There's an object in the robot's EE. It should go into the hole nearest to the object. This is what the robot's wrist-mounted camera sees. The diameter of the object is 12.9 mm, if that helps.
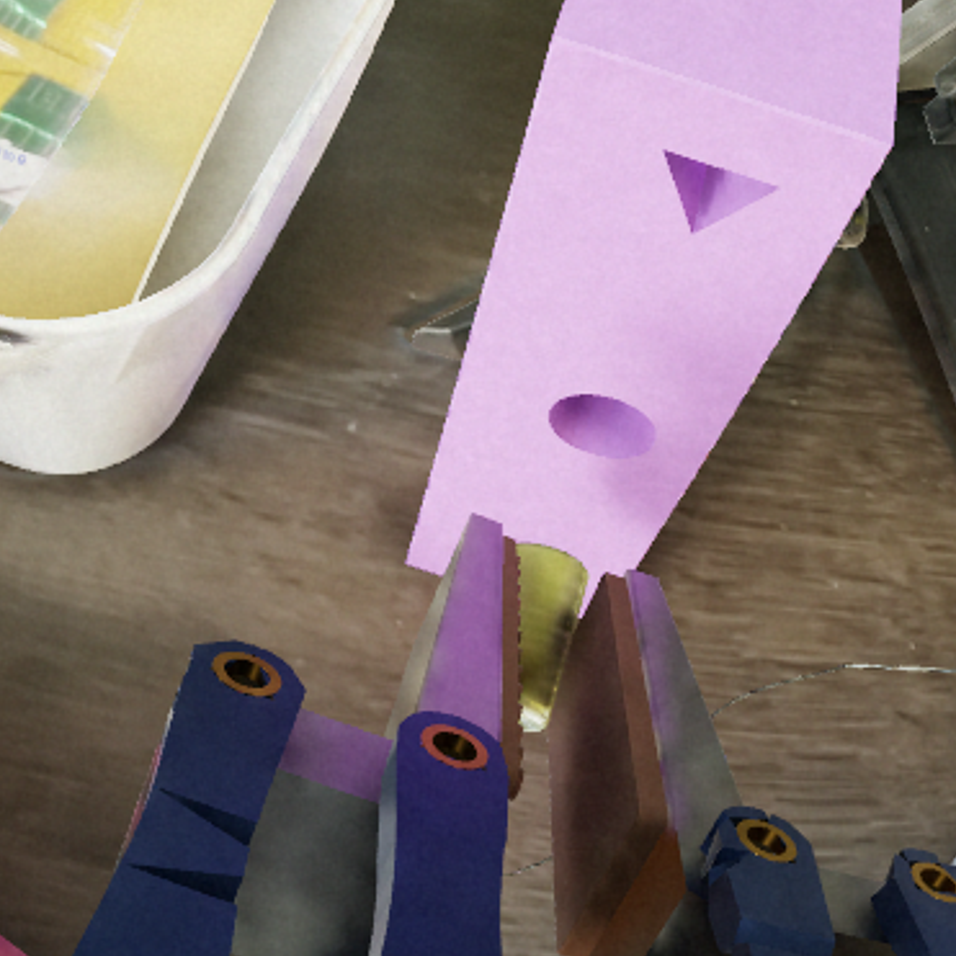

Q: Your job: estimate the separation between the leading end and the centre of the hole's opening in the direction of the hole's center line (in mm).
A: 23 mm

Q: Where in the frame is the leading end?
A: x=545, y=559

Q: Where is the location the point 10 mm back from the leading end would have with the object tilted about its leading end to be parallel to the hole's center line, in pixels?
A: x=526, y=624

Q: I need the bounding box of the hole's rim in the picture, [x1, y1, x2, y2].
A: [548, 394, 656, 458]

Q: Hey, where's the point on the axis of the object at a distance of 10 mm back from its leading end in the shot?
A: x=526, y=627

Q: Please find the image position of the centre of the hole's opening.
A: x=602, y=427

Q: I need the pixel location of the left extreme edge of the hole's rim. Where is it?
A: x=547, y=413

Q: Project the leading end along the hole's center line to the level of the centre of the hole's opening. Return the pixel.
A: x=583, y=421

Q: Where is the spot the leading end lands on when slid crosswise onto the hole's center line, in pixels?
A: x=565, y=565

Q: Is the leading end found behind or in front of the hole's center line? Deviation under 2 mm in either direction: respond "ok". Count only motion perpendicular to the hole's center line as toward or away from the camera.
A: ok

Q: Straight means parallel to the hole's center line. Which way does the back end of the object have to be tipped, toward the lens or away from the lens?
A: Toward the lens

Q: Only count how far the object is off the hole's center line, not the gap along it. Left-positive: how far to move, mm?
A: -3 mm

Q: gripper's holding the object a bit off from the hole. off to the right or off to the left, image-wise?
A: to the left

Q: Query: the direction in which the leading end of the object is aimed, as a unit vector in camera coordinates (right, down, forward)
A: [0.28, -0.79, 0.55]

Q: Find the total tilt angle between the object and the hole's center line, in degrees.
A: 7 degrees
